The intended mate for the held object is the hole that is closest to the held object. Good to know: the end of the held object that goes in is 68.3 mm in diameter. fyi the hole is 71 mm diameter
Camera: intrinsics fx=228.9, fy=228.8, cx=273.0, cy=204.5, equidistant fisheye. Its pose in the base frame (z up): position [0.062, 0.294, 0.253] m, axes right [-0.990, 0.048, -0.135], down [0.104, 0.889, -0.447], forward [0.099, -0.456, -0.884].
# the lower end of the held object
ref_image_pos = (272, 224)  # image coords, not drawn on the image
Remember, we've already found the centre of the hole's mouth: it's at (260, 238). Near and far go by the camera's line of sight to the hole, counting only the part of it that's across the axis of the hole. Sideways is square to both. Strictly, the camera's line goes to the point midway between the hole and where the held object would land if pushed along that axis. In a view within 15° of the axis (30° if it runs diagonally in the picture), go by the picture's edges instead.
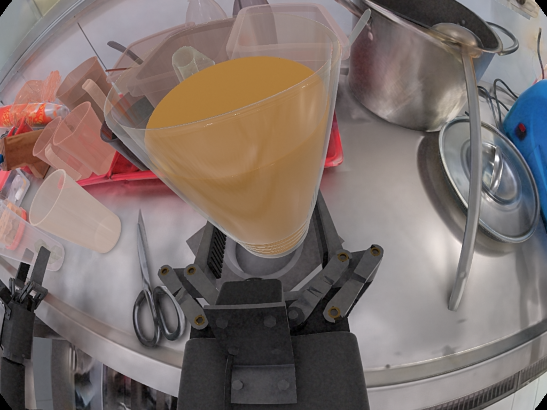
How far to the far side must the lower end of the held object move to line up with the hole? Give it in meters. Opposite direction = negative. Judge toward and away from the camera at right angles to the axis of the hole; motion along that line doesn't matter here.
-0.002
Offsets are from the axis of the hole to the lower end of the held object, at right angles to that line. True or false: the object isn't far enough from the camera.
False
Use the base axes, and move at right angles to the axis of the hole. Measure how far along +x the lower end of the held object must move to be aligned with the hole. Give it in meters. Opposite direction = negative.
0.014
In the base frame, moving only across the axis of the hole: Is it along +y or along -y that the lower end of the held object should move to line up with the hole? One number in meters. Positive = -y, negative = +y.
-0.008
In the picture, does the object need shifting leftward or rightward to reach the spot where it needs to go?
It needs shifting leftward.
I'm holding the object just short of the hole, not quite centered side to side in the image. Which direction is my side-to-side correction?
Leftward.
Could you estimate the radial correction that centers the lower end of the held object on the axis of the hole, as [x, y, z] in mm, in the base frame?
[13.7, 7.8, 0.0]
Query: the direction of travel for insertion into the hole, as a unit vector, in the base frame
[0.00, 0.00, -1.00]
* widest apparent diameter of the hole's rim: 74 px
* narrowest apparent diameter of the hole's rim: 69 px
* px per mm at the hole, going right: 1.1
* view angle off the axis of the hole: 21°
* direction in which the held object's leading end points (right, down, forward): [0.13, 0.45, 0.88]
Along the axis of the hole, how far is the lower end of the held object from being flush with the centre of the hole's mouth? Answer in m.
Can't tell exactly from this far: probably 0.007 to 0.030 m. A closer look would help.
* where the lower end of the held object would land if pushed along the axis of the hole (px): (274, 229)
